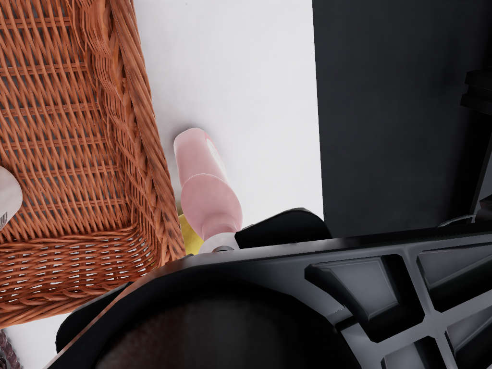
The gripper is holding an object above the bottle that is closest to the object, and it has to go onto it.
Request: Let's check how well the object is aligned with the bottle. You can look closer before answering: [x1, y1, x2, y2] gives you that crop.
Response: [180, 200, 280, 300]
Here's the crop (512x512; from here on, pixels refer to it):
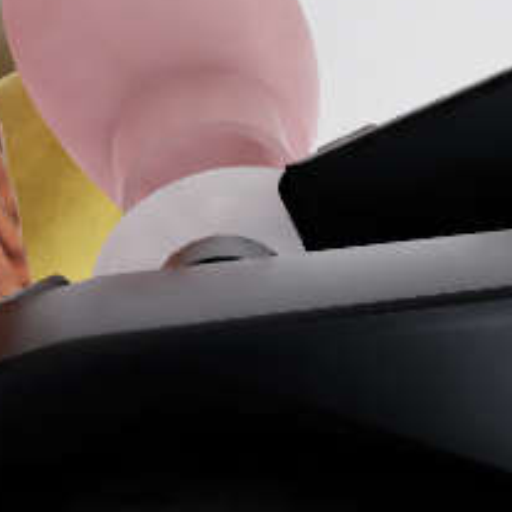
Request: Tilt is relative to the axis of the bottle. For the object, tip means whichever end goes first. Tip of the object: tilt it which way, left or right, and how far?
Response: 3° to the left
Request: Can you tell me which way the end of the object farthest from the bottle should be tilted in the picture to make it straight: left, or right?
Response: Right
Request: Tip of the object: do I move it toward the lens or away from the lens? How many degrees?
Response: Toward the lens, 4°
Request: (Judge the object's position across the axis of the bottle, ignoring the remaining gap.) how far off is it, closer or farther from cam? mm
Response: closer, 0.6 mm
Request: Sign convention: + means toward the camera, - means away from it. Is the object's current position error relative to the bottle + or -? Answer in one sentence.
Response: The error is +.
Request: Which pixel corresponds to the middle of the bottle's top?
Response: (210, 192)
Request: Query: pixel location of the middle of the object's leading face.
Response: (233, 280)
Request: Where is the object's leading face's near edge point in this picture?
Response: (204, 166)
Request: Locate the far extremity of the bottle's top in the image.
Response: (227, 257)
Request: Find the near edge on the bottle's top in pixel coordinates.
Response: (192, 123)
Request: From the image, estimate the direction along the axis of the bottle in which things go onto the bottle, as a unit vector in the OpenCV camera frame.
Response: [-0.23, -0.48, 0.84]
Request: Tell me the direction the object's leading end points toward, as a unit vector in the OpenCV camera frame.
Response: [-0.17, -0.43, 0.88]
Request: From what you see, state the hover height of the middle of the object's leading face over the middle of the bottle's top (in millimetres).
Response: 14.6 mm
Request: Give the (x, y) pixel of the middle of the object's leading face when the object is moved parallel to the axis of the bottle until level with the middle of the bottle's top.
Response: (209, 188)
